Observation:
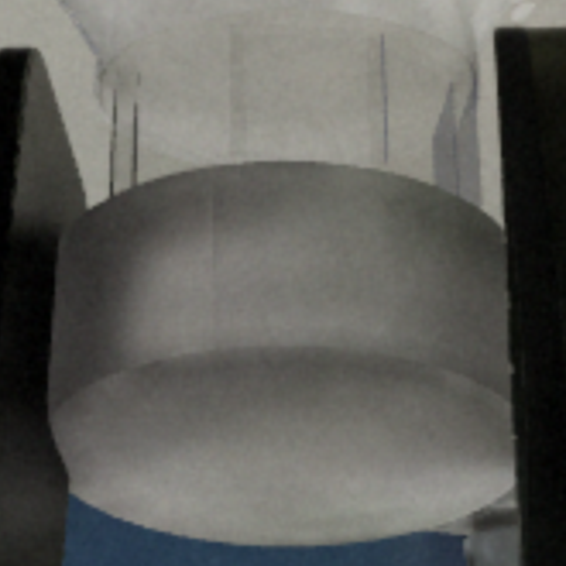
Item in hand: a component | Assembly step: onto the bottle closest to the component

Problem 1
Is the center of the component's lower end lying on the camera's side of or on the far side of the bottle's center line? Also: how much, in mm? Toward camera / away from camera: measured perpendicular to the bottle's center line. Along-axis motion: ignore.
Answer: Camera's side, 0.2 mm
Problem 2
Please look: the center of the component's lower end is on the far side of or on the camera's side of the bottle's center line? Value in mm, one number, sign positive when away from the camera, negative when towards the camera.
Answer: -0.2
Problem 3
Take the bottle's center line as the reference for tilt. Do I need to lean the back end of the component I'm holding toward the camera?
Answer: No.
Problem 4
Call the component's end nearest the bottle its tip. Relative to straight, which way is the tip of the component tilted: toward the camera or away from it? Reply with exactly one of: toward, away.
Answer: away
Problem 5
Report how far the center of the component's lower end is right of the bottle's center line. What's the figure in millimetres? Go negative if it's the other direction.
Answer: -0.2
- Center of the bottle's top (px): [288, 226]
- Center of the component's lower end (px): [284, 271]
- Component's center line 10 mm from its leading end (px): [286, 426]
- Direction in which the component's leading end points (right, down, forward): [0.02, -0.77, 0.64]
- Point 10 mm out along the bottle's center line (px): [290, 384]
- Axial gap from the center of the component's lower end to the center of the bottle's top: 3.0 mm
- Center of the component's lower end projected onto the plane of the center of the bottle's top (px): [284, 224]
